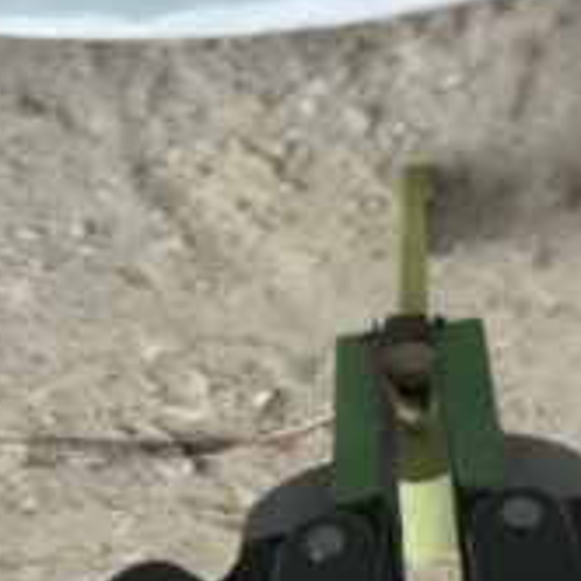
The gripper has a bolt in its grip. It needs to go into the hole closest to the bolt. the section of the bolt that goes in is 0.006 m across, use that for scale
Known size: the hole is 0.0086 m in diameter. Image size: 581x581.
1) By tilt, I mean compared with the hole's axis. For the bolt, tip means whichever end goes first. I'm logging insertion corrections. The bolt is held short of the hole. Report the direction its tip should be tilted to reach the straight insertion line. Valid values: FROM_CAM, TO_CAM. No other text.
TO_CAM
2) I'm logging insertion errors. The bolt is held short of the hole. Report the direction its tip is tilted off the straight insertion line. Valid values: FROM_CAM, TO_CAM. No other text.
FROM_CAM
